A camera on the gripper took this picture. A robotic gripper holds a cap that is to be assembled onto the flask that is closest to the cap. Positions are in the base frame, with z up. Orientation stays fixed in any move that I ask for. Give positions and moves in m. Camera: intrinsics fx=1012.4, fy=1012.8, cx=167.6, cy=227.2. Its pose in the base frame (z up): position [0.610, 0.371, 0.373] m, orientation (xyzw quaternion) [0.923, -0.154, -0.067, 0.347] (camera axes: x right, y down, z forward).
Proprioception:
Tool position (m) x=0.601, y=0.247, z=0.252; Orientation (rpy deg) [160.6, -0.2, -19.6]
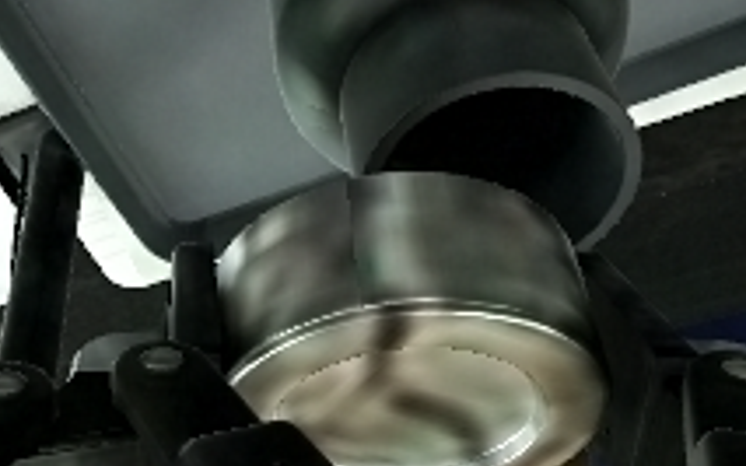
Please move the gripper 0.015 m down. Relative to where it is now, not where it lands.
x=0.000, y=0.000, z=-0.015
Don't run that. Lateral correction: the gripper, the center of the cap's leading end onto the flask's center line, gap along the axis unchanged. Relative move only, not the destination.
x=0.022, y=-0.006, z=0.000
